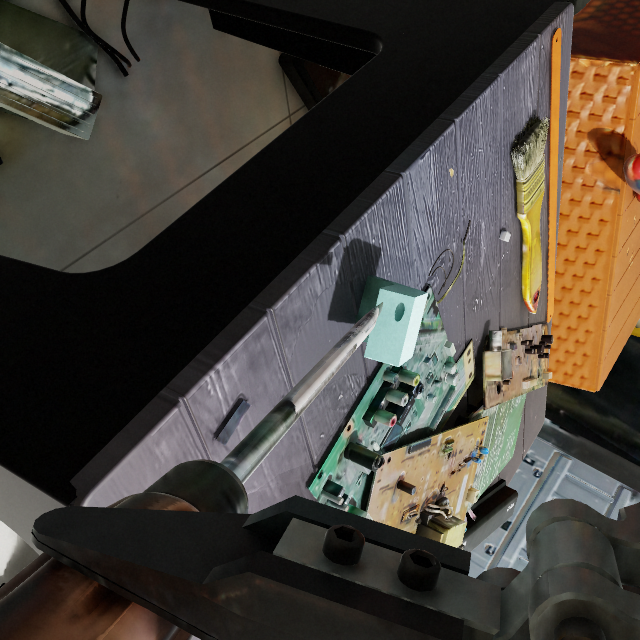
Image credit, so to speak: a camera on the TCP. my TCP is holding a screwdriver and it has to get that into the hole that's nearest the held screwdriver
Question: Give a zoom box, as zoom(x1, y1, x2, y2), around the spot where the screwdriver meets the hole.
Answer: zoom(350, 280, 450, 380)
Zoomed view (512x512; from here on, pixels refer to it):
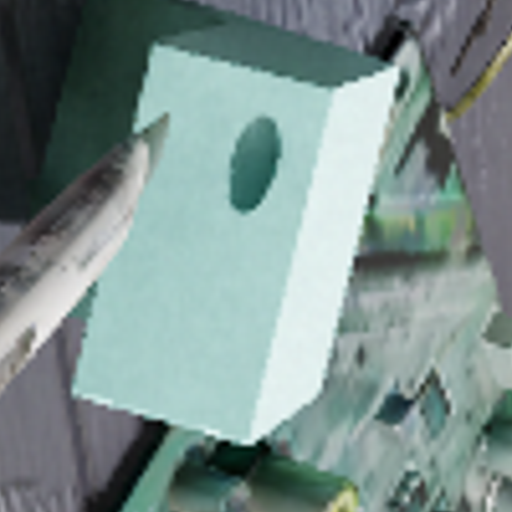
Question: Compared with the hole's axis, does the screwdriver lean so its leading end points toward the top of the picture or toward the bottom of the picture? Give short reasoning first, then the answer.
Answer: Leading end at [161, 142]
50 mm back along its center line: [59, 255]
If it were straight, that would be at [16, 193]
The difference has a component of 60.7 px toward the bottom of the picture
At about 12.25 px/mm, that's 60.7 / 12.25 = 5.0 mm
Its back end leans asin(5.0 / 50) = 6° that way, so its leading end points toward the top of the picture
Answer: Up
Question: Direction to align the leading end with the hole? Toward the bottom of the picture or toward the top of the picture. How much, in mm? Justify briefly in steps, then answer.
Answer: Leading end at [161, 142], hole at [253, 164]
Gap along the axis ≈ 10.6 mm
Pushed straight in, it lands at [186, 132]
Its miss has a component of 29.6 px toward the top of the picture
Scale that way ≈ 10.37 px/mm
Offset = 29.6 / 10.37 = 2.9 mm
Answer: Down, 2.9 mm
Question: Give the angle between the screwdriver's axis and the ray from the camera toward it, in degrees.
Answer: 14°
